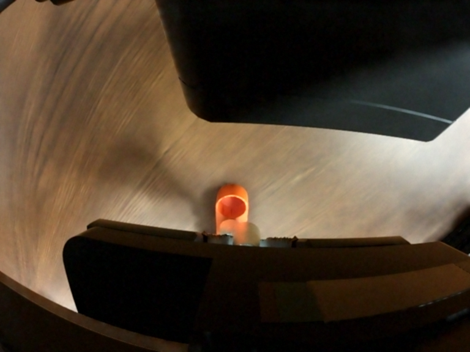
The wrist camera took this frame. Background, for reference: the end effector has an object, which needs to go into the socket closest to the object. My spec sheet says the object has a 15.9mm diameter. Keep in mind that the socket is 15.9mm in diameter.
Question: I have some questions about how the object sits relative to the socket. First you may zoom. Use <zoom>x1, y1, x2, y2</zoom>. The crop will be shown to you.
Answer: <zoom>200, 150, 300, 250</zoom>
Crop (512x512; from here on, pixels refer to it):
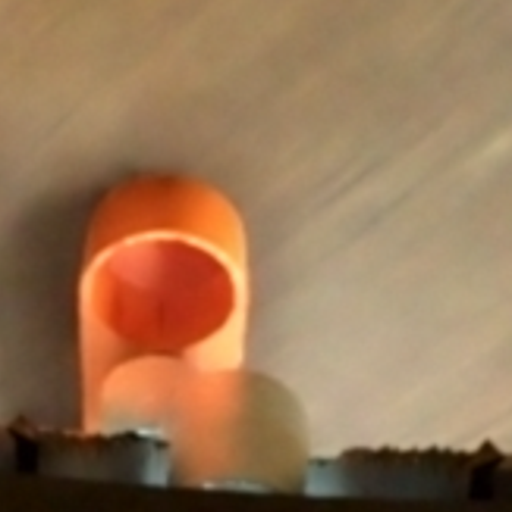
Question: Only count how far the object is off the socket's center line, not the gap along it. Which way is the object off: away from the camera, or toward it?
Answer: away
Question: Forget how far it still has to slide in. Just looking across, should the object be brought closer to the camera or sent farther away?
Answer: closer
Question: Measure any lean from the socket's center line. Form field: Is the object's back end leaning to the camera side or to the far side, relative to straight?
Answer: The back end leans 14° to the camera side.
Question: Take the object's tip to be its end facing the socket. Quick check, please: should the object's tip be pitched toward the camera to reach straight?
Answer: Yes
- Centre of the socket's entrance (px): (163, 295)
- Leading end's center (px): (235, 430)
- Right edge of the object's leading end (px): (309, 431)
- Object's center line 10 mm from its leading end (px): (234, 482)
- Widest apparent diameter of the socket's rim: 144 px
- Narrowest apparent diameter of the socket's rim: 109 px
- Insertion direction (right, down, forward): [0.02, -0.52, 0.85]
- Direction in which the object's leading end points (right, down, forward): [0.05, -0.30, 0.95]
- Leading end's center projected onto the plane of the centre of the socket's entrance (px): (233, 350)
